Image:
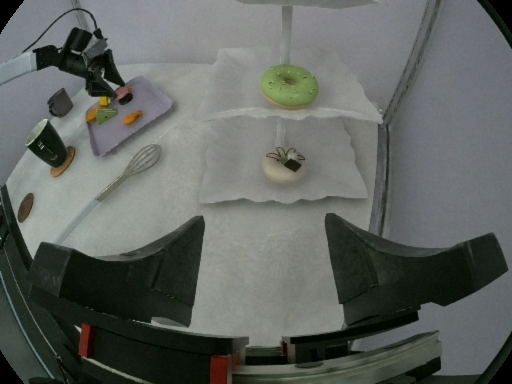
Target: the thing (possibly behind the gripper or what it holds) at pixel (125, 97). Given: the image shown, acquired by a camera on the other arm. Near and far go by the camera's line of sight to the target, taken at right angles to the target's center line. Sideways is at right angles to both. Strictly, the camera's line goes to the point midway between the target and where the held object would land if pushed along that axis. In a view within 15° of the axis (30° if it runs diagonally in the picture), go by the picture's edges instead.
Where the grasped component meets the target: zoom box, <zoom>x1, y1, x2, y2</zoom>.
<zoom>80, 40, 180, 140</zoom>
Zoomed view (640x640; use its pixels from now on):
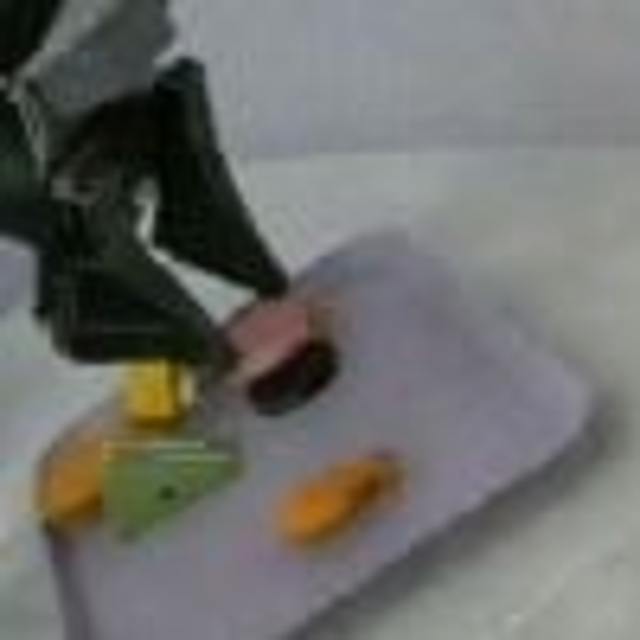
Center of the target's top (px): x=288, y=367
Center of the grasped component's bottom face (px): x=266, y=348
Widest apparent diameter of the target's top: 102 px
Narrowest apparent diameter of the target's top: 37 px
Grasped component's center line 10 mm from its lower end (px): x=256, y=332
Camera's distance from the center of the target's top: 65.9 cm
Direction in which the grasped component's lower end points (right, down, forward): [0.05, 0.39, 0.92]
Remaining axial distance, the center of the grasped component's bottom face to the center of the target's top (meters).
Unclear from this far: about 0.000 to 0.036 m. A closer look would help.
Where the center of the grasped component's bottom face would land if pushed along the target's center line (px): x=278, y=372
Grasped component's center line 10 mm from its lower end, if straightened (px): x=257, y=330
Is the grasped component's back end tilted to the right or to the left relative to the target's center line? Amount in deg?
5° left
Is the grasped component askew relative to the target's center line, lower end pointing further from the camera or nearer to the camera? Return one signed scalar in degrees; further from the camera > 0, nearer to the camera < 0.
+5
